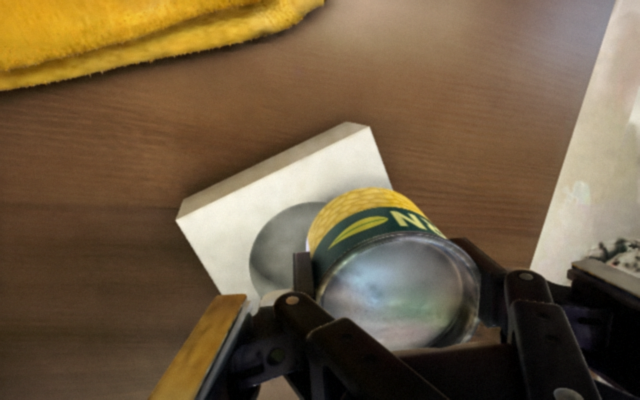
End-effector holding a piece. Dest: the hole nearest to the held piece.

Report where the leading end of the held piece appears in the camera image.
[367, 245]

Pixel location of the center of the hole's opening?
[311, 261]

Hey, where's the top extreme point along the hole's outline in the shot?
[311, 201]

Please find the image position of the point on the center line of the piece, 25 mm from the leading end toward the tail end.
[379, 270]

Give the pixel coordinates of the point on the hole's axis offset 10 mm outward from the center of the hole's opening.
[316, 269]

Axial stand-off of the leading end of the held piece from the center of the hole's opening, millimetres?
6 mm

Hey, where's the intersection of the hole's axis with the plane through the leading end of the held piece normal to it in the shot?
[314, 266]

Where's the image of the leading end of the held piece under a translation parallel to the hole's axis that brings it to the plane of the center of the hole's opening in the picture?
[363, 241]

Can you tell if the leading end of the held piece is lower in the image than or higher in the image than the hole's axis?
Higher

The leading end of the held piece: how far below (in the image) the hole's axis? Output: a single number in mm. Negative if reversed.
-8

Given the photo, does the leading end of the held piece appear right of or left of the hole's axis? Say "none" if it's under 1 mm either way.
Right

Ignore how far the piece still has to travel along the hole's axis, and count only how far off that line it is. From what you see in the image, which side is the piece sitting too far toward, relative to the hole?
The right

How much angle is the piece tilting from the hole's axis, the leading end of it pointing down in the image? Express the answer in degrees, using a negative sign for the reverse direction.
-4

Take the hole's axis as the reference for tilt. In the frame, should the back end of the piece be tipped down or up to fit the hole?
up
